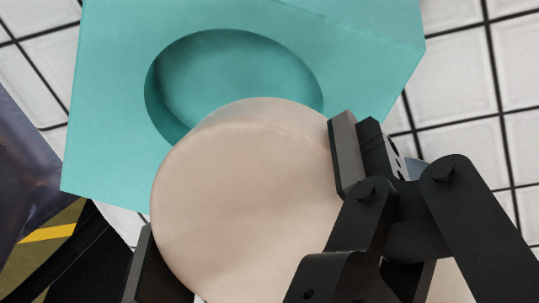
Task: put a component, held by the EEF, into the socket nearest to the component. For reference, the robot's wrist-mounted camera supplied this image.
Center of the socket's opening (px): (233, 107)
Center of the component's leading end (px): (269, 191)
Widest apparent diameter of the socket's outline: 182 px
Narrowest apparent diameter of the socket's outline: 139 px
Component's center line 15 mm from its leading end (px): (259, 210)
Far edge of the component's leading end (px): (246, 272)
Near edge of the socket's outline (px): (244, 30)
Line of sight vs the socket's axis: 40°
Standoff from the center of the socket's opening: 39 mm
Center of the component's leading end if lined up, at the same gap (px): (216, 182)
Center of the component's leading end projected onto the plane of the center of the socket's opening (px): (279, 115)
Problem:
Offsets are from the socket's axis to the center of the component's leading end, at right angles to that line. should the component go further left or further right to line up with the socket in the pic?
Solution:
further left
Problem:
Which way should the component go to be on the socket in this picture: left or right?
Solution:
left
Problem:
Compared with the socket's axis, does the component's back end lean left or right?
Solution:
Left
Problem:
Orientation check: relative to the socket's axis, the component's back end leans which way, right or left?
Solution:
Left
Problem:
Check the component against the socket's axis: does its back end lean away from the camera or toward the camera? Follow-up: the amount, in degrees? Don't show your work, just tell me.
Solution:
Toward, 22°
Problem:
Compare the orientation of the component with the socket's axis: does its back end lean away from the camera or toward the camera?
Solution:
Toward
